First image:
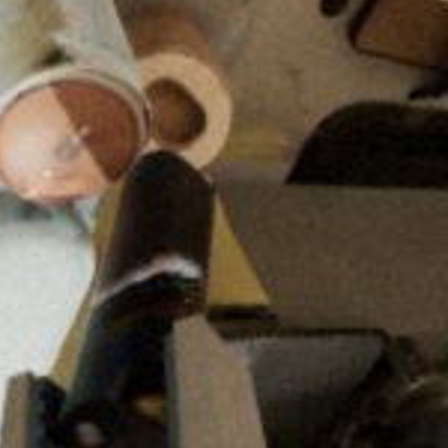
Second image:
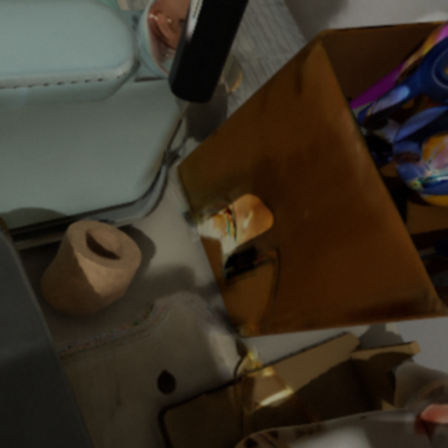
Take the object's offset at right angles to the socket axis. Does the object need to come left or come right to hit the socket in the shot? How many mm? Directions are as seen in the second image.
Left, 5 mm
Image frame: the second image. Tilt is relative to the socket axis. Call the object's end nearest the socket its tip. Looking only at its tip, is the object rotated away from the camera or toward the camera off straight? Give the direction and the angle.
Away from the camera, 14°
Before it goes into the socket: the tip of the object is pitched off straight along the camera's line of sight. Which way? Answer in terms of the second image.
Away from the lens
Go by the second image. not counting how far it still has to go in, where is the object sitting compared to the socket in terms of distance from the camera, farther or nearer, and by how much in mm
nearer, 4 mm
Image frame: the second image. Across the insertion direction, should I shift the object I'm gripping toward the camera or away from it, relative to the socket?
I should shift it away from the camera.
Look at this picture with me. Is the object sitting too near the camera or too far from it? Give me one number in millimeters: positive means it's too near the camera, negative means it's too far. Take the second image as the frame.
+4 mm
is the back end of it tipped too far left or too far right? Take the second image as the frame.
left
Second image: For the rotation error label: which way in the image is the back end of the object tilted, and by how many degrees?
Left, 7°
